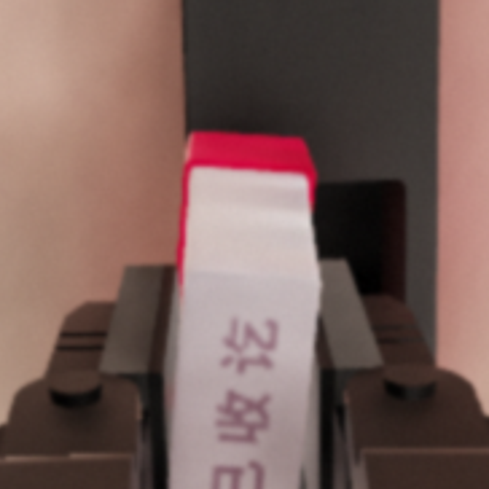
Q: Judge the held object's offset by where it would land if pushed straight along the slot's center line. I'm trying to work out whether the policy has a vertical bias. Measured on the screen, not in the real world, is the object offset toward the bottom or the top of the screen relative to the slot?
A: Top

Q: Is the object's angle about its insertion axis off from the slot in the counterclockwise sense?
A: No.

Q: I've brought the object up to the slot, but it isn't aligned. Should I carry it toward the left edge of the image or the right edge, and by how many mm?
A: The right edge, 16.8 mm

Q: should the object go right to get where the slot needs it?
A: yes

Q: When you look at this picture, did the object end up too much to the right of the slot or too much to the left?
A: left

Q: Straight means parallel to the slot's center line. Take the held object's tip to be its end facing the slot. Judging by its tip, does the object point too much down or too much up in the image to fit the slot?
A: up
